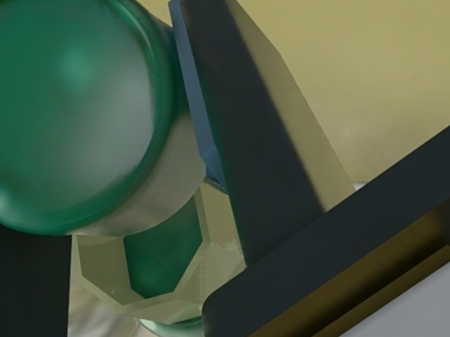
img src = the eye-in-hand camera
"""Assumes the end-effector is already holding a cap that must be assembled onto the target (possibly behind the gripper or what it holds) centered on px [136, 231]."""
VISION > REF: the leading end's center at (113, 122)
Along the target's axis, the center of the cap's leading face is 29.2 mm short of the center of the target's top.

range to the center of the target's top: 18.1 cm
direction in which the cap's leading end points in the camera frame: [0.35, 0.21, 0.91]
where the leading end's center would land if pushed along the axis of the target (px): (189, 164)
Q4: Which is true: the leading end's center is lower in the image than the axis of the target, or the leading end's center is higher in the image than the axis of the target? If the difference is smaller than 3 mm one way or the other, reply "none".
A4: higher
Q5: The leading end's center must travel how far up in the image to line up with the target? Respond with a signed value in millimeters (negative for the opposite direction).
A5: -14.6
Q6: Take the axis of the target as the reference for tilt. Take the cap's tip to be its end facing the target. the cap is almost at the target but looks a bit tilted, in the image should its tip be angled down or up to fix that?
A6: its tip should be angled down.
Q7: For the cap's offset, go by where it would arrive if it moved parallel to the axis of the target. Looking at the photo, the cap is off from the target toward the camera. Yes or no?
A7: Yes
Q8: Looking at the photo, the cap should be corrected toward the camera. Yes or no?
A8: No
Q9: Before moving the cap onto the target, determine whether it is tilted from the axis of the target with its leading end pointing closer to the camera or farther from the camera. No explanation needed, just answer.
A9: farther
